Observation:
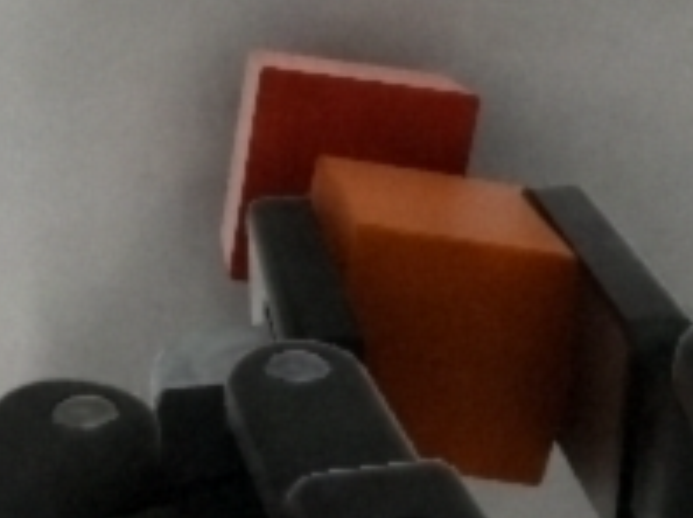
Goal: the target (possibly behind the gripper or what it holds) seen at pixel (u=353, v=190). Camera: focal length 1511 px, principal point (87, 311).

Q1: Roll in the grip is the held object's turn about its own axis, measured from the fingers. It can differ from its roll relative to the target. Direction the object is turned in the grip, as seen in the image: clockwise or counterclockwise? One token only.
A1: clockwise
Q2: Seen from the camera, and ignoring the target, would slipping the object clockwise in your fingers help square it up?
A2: No
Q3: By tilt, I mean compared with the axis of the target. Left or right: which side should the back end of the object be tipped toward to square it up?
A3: Left
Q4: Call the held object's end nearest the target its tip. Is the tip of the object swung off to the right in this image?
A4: No.
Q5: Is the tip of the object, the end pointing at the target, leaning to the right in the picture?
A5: No
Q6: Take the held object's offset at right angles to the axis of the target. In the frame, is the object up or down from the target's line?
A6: It's down from the line in the frame.
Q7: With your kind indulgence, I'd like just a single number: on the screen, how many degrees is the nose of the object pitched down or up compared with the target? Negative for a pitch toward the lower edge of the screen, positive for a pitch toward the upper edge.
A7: +7°
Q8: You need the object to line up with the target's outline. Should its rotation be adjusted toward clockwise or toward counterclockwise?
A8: It should be adjusted toward counterclockwise.
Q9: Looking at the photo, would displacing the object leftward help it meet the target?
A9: Yes
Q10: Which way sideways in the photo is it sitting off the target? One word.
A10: right
